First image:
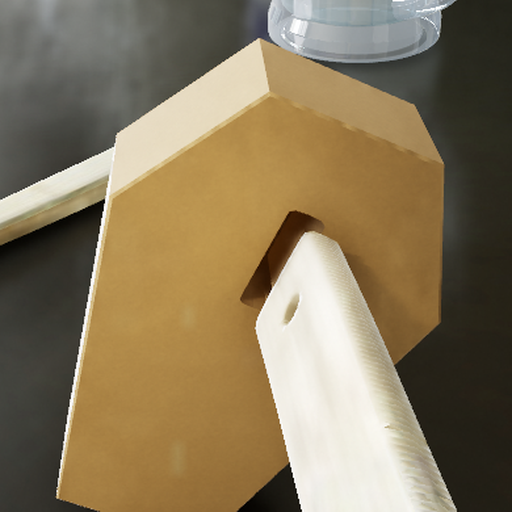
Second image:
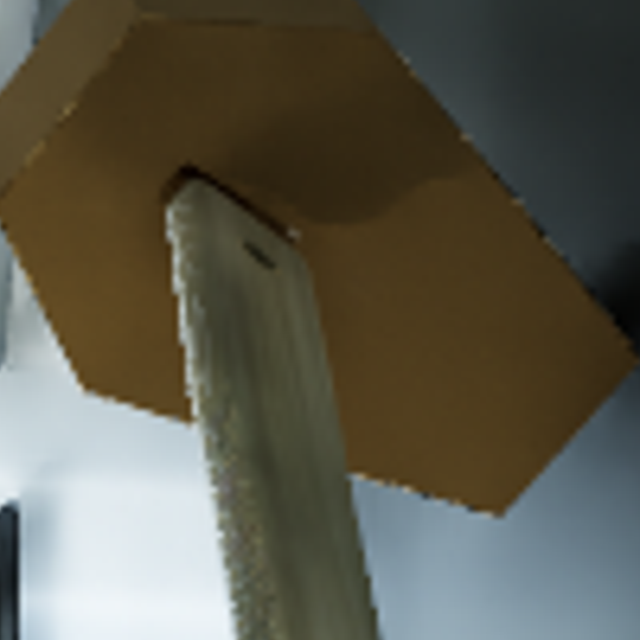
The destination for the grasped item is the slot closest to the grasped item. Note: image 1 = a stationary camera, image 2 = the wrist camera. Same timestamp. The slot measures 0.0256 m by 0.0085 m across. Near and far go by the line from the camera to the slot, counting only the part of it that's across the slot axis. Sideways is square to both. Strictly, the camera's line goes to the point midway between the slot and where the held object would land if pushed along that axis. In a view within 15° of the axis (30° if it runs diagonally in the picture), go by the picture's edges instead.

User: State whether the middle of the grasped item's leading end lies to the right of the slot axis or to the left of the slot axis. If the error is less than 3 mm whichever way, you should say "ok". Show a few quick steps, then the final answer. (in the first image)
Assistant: Leading end at (294, 281), slot at (281, 263)
Gap along the axis ≈ 8.1 mm
Pushed straight in, it lands at (290, 259)
Its miss has a component of 9.4 px to the right
Scale that way ≈ 4.76 px/mm
Offset = 9.4 / 4.76 = 2.0 mm
Answer: ok
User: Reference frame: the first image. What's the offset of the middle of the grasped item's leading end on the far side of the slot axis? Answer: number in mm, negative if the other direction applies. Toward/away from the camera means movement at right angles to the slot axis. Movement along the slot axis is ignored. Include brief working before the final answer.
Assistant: The first image: leading end at (294, 281), slot at (281, 263)
The second image: leading end at (237, 230), slot at (228, 218)
Let g be the gap along the axis, d the offset away from the first image's camera, and s the offset to the right in the first image
s ≈ 2.0 mm
In the first image it looks 4.0 mm out along the axis: 0.55 g + 0.84 d - 0.01 s = 4.0
In the second image it looks 0.5 mm across the axis (right is positive): 0.88 d + 0.47 s = 0.5
Solving: g = 8.1 mm, d = -0.5 mm
Answer: -0.5
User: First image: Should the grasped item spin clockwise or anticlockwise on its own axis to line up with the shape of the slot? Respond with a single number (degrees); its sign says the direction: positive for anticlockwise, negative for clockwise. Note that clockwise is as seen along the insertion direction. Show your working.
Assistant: Across its leading end, its midline runs from (278, 274) to (309, 288)
Matched to the slot, that would run from (278, 274) to (309, 287)
So it's rolled about 2° clockwise
Answer: 2
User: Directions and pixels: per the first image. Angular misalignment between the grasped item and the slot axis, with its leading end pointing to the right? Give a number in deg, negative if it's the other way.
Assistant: -3
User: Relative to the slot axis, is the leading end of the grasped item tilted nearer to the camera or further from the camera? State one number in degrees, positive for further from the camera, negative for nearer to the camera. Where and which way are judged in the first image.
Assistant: 11
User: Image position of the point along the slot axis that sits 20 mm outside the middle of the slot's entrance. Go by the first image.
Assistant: (290, 319)
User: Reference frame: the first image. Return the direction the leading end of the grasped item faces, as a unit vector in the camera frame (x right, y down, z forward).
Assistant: [-0.03, -0.31, 0.95]
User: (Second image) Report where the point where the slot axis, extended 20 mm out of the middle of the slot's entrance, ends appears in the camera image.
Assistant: (256, 276)
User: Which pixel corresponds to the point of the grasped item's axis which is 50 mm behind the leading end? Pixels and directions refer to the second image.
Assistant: (253, 375)
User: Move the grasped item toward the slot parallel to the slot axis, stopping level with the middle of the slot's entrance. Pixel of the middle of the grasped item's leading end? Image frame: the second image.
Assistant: (226, 208)
